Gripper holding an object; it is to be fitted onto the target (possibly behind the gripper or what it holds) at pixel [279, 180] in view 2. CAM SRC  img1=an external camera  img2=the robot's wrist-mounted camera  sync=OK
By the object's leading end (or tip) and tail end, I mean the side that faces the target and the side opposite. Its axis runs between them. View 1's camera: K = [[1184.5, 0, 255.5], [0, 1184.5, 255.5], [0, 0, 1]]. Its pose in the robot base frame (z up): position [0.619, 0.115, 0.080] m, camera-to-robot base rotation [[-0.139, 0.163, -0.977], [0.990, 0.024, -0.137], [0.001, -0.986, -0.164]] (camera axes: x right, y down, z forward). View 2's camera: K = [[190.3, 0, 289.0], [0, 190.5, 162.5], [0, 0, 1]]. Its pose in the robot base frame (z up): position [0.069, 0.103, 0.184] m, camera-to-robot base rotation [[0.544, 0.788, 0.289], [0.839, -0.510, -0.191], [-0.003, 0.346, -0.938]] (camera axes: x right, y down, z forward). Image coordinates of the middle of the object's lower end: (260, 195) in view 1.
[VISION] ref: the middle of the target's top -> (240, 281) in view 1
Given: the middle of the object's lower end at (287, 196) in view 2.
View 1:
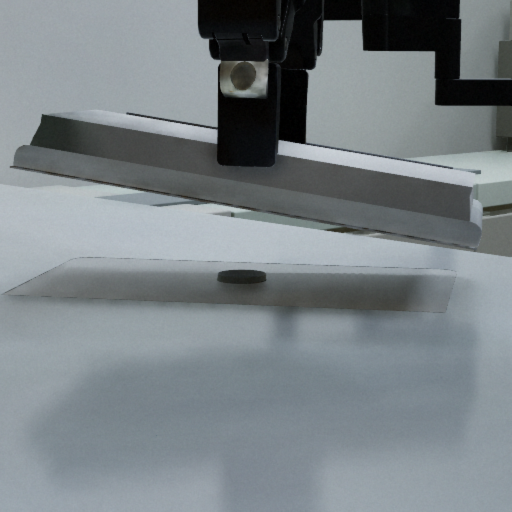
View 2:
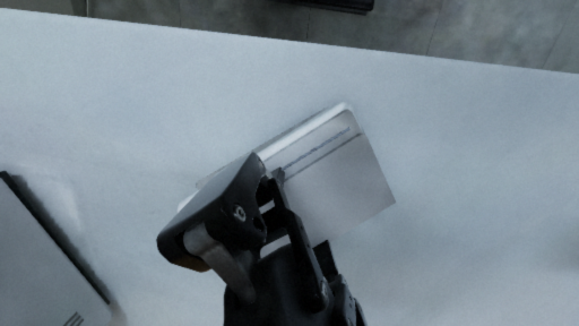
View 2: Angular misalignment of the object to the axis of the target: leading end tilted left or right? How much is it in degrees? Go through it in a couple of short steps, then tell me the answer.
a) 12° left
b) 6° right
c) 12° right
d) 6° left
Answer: Leading end at (287, 196)
20 mm back along its center line: (290, 206)
If it were straight, that would be at (287, 208)
The difference has a component of 2.6 px right
At about 1.17 px/mm, that's 2.6 / 1.17 = 2.2 mm
Its tail end leans asin(2.2 / 20) = 6° that way, so its leading end points left
Final answer: d
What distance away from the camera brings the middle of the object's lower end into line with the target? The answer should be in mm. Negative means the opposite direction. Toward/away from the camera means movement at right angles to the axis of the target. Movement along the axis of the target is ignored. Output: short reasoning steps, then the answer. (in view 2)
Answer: View 2: leading end at (287, 196), target at (279, 180)
View 1: leading end at (260, 195), target at (240, 281)
Let g be the gap along the axis, d the offset away from view 2's camera, and s the offset to the right in view 2
s ≈ 9.8 mm
In view 2 it looks 13.7 mm out along the axis: 0.43 g + 0.9 d - 0.05 s = 13.7
In view 1 it looks 34.8 mm out along the axis: 0.98 g - 0.13 d - 0.13 s = 34.8
Solving: g = 36.6 mm, d = -1.7 mm
Final answer: +1.7
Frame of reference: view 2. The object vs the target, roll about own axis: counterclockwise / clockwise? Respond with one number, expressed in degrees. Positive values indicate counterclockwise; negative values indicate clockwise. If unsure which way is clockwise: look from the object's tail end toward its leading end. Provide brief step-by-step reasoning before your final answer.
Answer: Across its leading end, its midline runs from (210, 244) to (368, 146)
Matched to the target, that would run from (208, 242) to (369, 148)
So it's rolled about 1° counterclockwise
Final answer: +1
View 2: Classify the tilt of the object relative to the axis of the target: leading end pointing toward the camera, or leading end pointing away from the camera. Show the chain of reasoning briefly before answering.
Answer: Leading end at (287, 196)
20 mm back along its center line: (290, 206)
If it were straight, that would be at (287, 208)
The difference has a component of 2.1 px toward the camera
At about 1.01 px/mm, that's 2.1 / 1.01 = 2.1 mm
Its tail end leans asin(2.1 / 20) = 6° that way, so its leading end points away from the camera
Final answer: Away
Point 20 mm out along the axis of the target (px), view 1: (240, 233)
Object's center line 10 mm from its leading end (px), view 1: (264, 171)
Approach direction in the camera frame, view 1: [0.00, 0.99, 0.16]
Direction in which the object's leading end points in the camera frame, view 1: [-0.15, 0.97, 0.17]
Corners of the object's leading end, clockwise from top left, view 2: (174, 205), (344, 97), (388, 188), (240, 277)
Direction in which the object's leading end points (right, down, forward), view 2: [-0.12, -0.25, 0.96]
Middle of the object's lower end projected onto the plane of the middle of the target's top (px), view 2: (288, 179)
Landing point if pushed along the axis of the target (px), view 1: (260, 284)
